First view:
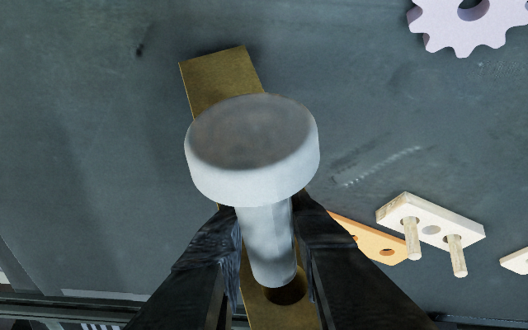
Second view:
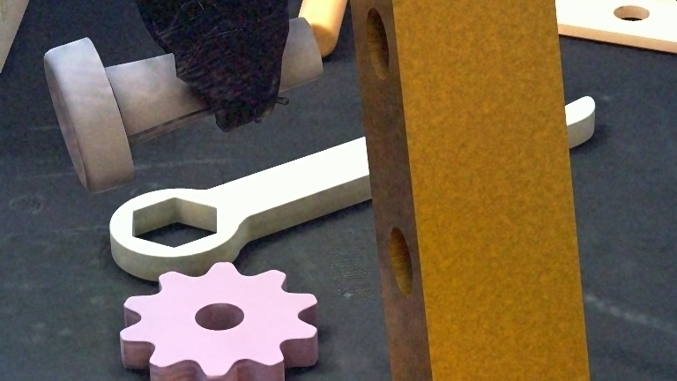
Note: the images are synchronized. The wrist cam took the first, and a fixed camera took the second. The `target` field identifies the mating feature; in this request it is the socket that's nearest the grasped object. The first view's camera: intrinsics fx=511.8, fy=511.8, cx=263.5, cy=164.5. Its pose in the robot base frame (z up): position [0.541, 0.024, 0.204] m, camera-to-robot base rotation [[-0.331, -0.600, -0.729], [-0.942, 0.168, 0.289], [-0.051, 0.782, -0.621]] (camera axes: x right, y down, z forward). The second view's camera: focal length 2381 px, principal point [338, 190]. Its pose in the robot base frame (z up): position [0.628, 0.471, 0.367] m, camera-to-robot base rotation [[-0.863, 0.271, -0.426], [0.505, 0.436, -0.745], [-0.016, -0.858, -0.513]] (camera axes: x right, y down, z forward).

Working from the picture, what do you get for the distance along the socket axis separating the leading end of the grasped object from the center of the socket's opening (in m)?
0.015
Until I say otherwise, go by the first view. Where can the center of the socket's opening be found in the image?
[284, 283]
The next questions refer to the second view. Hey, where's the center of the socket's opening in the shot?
[377, 43]
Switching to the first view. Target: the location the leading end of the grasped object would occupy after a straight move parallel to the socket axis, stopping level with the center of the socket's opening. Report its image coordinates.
[279, 290]
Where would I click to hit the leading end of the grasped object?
[274, 269]
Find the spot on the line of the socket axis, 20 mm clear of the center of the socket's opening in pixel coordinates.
[279, 254]
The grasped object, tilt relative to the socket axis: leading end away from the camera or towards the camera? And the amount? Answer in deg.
9 degrees towards
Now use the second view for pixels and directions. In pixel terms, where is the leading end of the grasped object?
[312, 46]
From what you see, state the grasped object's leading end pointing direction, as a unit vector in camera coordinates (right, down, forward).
[0.93, -0.30, 0.19]
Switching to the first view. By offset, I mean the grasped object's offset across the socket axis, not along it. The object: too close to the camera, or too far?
Too close
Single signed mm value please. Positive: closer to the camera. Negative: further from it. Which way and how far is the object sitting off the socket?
2
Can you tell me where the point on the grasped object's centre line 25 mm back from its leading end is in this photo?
[265, 215]
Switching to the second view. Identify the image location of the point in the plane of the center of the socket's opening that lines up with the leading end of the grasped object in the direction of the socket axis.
[380, 36]
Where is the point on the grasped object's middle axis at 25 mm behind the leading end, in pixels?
[202, 81]
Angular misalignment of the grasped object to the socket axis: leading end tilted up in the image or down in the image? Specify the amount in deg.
8 degrees up
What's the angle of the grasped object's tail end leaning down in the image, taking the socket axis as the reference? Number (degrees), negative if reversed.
8
